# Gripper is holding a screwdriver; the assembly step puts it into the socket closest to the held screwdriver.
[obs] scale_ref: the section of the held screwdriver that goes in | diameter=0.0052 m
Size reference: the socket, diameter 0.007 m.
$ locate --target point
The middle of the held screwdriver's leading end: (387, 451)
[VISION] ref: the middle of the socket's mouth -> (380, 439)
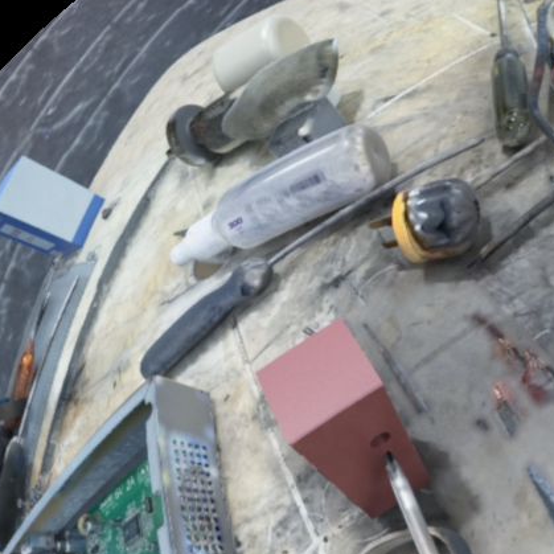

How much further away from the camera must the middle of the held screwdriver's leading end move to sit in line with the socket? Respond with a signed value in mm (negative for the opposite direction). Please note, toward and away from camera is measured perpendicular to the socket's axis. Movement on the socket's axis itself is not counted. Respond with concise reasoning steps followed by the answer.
Leading end at (387, 451), socket at (380, 439)
Gap along the axis ≈ 1.1 mm
Pushed straight in, it lands at (385, 449)
Its miss has a component of 10.6 px away from the camera
Scale that way ≈ 1.44 px/mm
Offset = 10.6 / 1.44 = 7.4 mm
=> -7.4
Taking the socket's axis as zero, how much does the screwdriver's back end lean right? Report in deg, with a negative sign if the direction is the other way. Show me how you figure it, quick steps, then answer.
Leading end at (387, 451)
30 mm back along its center line: (420, 533)
If it were straight, that would be at (434, 527)
The difference has a component of 15.3 px left
At about 3.3 px/mm, that's 15.3 / 3.3 = 4.6 mm
Its back end leans asin(4.6 / 30) = 9° that way, so its leading end points right
=> -9
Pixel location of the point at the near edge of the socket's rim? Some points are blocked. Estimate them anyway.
(377, 435)
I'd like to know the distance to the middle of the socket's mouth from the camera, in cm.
15.6 cm
